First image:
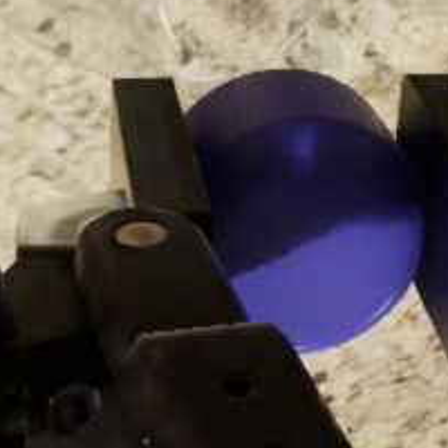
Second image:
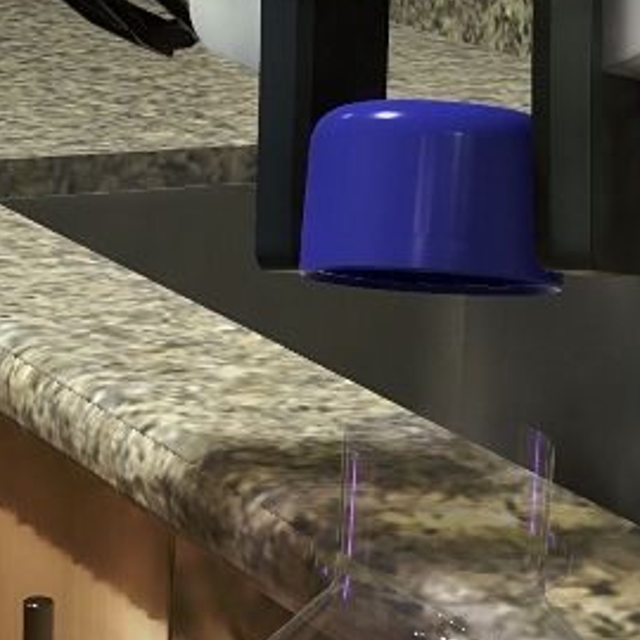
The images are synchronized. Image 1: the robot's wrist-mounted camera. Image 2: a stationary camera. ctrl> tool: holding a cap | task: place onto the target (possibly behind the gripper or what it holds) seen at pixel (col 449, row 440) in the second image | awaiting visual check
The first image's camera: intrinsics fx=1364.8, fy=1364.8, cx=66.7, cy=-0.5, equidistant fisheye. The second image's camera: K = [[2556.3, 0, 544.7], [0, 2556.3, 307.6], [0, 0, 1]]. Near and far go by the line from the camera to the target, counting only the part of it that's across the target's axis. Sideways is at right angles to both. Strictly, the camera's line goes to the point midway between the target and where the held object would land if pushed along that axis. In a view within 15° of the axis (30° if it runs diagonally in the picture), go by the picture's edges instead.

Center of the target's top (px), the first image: (257, 86)
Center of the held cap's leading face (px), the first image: (275, 184)
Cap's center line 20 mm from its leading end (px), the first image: (307, 253)
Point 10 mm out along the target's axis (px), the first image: (278, 130)
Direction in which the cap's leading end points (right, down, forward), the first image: [-0.04, -0.27, 0.96]
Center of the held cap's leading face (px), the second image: (431, 283)
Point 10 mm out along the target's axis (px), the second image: (453, 360)
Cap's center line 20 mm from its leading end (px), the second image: (441, 115)
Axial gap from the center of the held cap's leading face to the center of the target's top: 19 mm
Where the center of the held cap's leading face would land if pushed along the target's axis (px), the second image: (423, 439)
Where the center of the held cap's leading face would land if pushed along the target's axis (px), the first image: (236, 95)

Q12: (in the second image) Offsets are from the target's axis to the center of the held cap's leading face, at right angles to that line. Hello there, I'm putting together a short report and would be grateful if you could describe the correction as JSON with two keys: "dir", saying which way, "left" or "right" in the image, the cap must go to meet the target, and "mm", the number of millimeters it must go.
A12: {"dir": "right", "mm": 3}

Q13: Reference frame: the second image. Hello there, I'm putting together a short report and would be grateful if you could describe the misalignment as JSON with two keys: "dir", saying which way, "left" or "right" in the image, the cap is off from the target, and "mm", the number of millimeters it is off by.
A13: {"dir": "left", "mm": 3}

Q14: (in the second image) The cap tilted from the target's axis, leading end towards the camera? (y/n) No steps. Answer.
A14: Yes

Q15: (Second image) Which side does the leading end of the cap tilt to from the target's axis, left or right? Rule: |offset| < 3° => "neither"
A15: neither

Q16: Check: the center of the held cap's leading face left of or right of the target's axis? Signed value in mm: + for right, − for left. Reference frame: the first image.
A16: -3
